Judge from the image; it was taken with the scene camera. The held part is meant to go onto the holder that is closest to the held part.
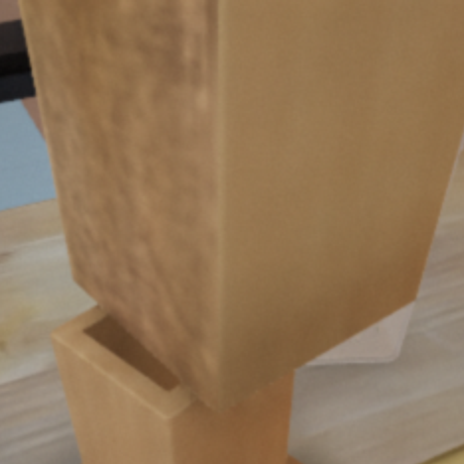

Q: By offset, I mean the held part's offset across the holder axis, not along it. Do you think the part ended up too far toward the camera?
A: No
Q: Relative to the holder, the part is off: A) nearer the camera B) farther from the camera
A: B
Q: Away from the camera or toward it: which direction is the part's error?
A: Away from the camera.
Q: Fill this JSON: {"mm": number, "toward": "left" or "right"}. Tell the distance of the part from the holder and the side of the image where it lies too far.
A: {"mm": 11.2, "toward": "right"}
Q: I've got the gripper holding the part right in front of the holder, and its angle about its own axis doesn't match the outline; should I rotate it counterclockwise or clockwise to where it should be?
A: Rotate it 8° counterclockwise.
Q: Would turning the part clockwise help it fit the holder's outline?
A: No.
